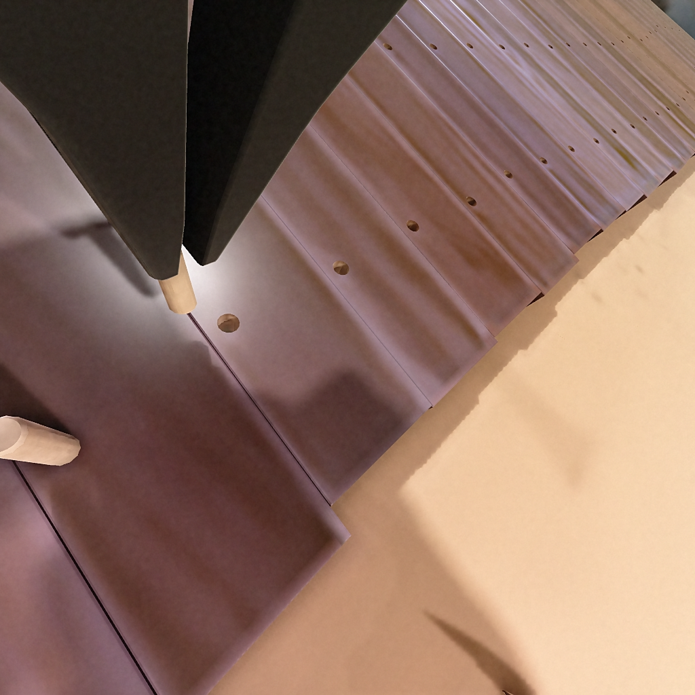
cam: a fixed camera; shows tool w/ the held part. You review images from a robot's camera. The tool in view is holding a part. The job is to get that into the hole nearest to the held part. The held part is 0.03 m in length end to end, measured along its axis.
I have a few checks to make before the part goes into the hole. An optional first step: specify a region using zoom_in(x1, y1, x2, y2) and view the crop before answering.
zoom_in(100, 210, 290, 400)
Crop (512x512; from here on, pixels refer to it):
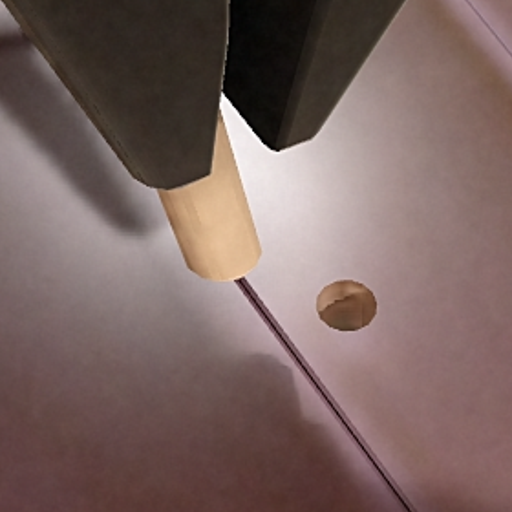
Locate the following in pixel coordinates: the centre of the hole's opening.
[346, 305]
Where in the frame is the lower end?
[225, 259]
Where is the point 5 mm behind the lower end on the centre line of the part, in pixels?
[210, 214]
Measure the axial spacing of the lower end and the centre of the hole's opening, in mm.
9.6 mm
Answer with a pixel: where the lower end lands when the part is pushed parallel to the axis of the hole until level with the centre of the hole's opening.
[238, 312]
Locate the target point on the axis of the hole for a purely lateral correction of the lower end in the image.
[347, 254]
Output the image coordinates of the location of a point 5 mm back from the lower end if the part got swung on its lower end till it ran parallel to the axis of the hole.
[217, 227]
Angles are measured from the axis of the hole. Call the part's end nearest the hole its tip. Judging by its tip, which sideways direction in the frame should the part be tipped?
Left
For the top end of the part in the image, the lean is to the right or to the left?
left
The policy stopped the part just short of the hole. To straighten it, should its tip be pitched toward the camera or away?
Its tip should be pitched away from the camera.
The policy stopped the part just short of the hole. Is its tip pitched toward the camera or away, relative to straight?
Its tip is pitched toward the camera.
